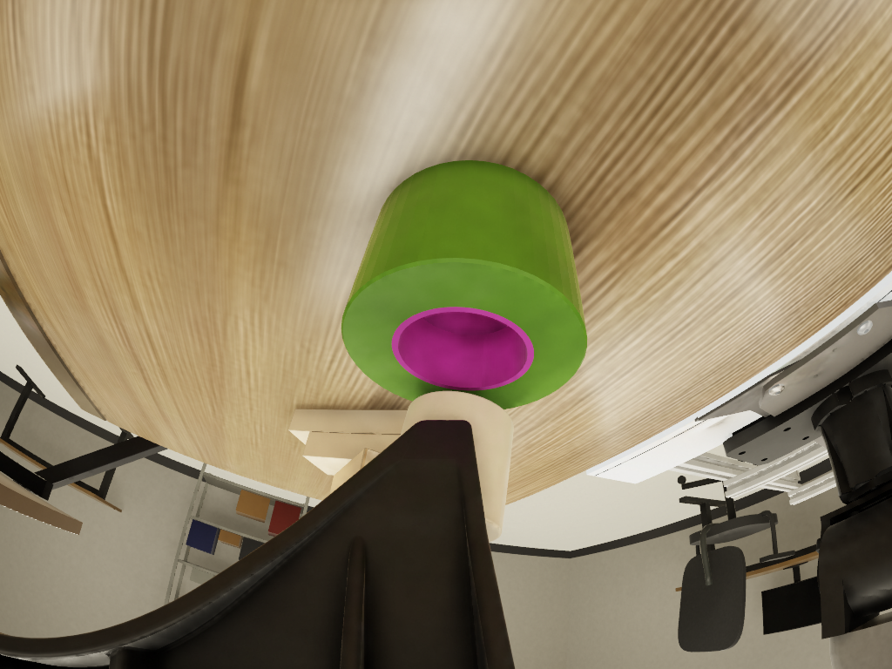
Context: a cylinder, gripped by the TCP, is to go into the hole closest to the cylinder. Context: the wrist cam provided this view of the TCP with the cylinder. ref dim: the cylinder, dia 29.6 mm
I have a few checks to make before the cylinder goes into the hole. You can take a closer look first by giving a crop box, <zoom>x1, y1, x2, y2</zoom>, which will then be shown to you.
<zoom>370, 250, 610, 490</zoom>
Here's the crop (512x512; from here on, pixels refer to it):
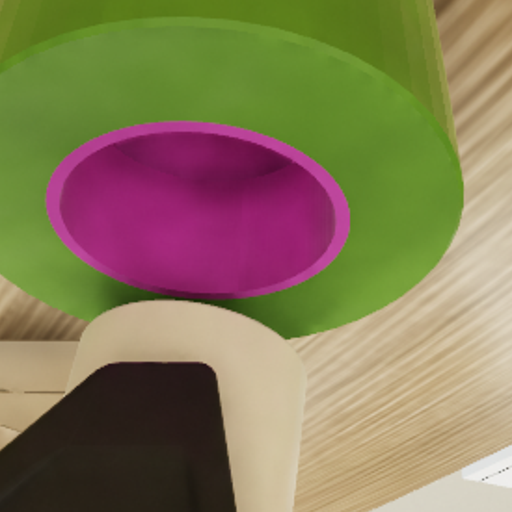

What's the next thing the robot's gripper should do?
Tilt the cylinder's back end 5 degrees right and 6 degrees away from the camera, pivoting on its leading end. Shift the cylinder 1.0 mm left and 21.4 mm towards the camera. Then guide it straight in.
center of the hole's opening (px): (197, 222)
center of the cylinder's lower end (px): (192, 366)
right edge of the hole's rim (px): (334, 234)
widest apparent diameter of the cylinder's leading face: 230 px
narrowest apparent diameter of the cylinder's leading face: 119 px
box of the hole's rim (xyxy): [60, 132, 335, 292]
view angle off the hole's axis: 54 degrees
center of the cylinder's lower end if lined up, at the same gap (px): (191, 278)
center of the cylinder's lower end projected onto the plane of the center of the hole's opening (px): (196, 316)
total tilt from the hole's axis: 8 degrees
